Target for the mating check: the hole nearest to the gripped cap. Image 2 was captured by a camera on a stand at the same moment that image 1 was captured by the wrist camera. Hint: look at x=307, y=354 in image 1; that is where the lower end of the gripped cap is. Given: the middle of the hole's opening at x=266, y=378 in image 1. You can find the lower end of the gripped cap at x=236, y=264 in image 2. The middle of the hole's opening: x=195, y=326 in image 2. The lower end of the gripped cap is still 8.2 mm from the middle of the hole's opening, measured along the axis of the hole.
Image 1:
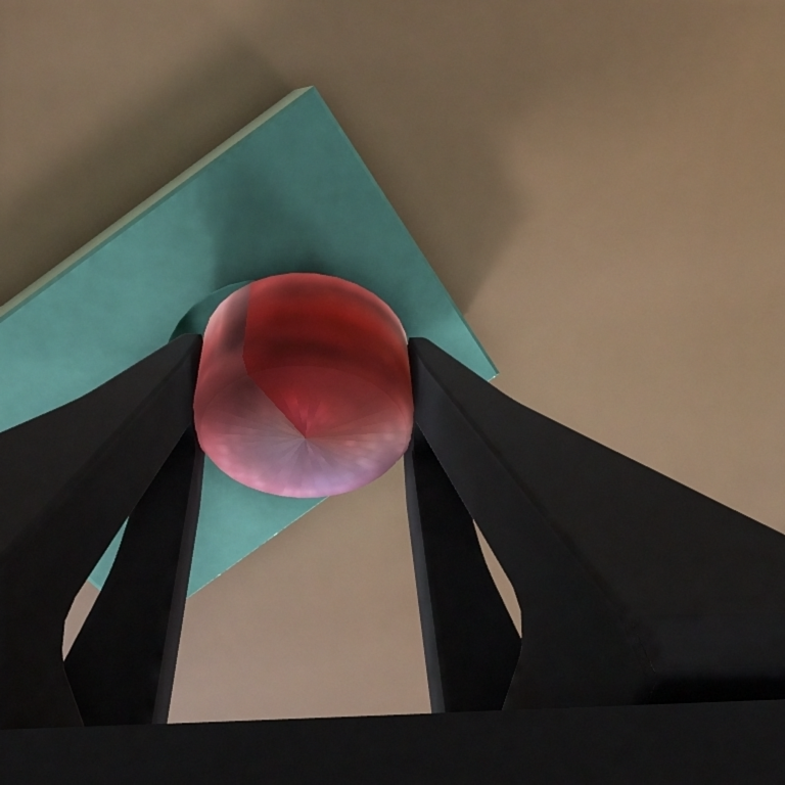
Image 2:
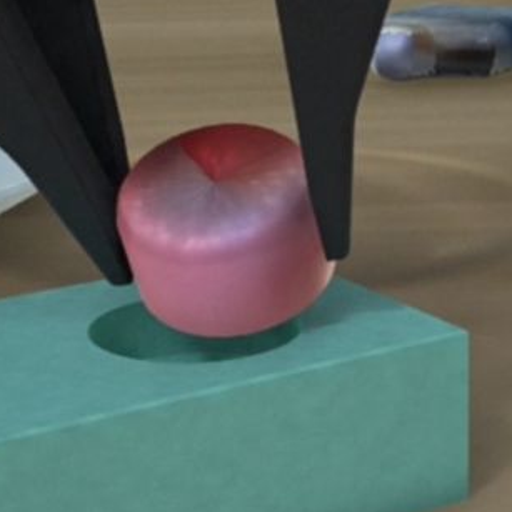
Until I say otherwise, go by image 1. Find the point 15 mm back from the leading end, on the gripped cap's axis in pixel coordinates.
x=306, y=427

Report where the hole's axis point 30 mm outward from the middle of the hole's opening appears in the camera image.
x=282, y=453

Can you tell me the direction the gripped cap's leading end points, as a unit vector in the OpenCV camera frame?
[-0.07, -0.73, 0.68]

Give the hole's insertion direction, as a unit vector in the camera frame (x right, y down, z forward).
[-0.23, -0.35, 0.91]

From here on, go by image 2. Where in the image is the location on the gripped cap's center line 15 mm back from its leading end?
x=217, y=192

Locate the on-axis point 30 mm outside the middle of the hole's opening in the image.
x=187, y=139

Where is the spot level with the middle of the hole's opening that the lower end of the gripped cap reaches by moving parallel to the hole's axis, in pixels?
x=238, y=313

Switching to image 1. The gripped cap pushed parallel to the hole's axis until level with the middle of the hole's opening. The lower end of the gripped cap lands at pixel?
x=301, y=339

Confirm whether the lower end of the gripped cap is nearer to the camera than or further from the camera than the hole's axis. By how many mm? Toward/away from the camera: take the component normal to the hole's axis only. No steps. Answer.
nearer, 5 mm

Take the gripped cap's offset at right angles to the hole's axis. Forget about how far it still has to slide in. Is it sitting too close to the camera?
Yes

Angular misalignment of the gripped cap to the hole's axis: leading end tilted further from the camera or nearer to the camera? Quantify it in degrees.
nearer, 24 degrees

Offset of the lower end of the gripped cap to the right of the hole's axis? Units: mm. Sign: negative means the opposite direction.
8
